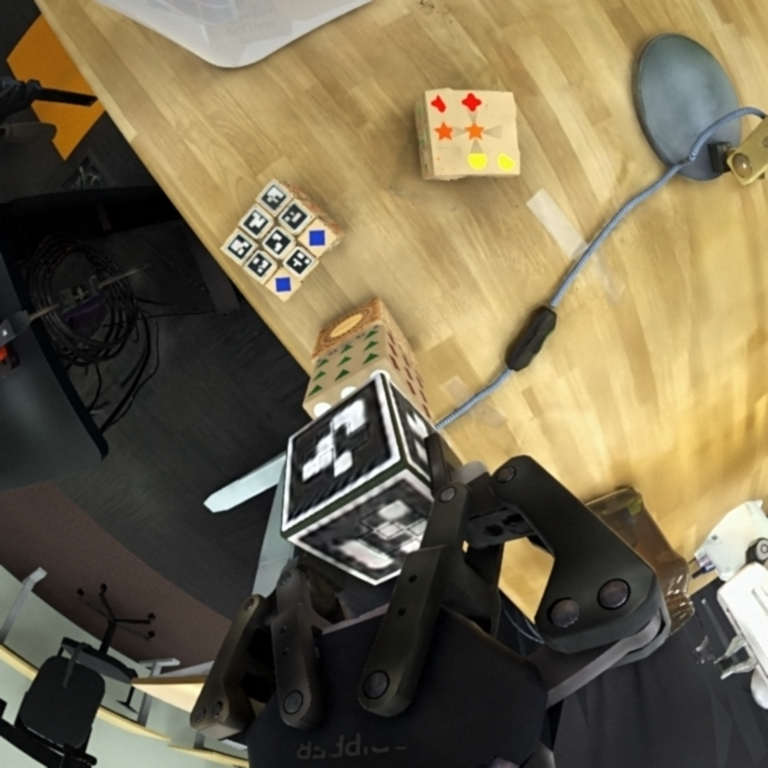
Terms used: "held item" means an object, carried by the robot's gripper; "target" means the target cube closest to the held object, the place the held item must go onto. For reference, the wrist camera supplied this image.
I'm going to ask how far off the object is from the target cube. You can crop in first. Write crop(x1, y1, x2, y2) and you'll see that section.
crop(190, 230, 560, 600)
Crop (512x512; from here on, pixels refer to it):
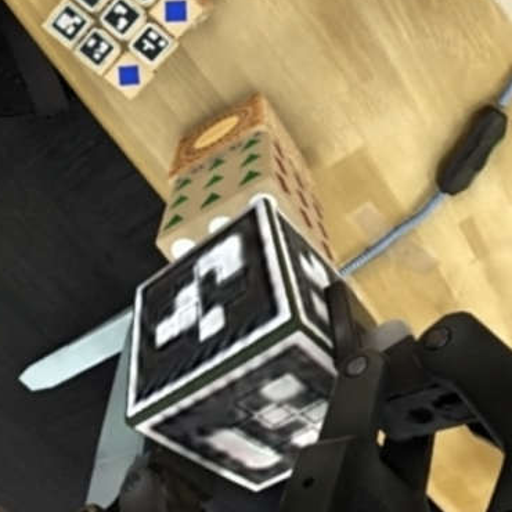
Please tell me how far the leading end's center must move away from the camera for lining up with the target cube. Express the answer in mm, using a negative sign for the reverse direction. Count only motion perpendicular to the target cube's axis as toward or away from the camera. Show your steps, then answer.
Leading end at [248, 291], target cube at [249, 263]
Gap along the axis ≈ 36.2 mm
Pushed straight on, it lands at [247, 237]
Its miss has a component of 26.1 px nearer to the camera
Scale that way ≈ 2.12 px/mm
Offset = 26.1 / 2.12 = 12.3 mm
So: 12.3
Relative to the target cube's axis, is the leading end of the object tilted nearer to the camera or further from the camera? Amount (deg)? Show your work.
If it were straight, the object would be seen about 36° from end-on
It's seen about 42° from end-on
Its rear end leans 42 - 36 = 6° further from the camera, so its leading end points nearer to the camera
So: Nearer, 6°
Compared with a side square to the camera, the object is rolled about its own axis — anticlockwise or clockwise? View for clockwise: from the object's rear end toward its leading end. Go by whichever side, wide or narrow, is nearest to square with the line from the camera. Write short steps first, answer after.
Across its leading end, its midline runs from [187, 331] to [314, 246]
Square to the camera, that would run from [167, 303] to [328, 278]
So it's rolled about 32° anticlockwise
So: Anticlockwise
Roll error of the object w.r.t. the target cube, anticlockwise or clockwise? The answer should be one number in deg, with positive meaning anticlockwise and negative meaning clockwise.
6
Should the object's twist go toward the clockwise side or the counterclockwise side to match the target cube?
clockwise
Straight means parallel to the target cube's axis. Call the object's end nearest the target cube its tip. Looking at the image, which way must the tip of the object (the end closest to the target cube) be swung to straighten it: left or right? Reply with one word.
right
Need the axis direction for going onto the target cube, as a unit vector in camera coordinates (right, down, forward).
[-0.04, -0.47, 0.88]
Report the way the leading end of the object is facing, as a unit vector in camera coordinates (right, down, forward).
[-0.13, -0.54, 0.83]
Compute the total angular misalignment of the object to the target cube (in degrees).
7°
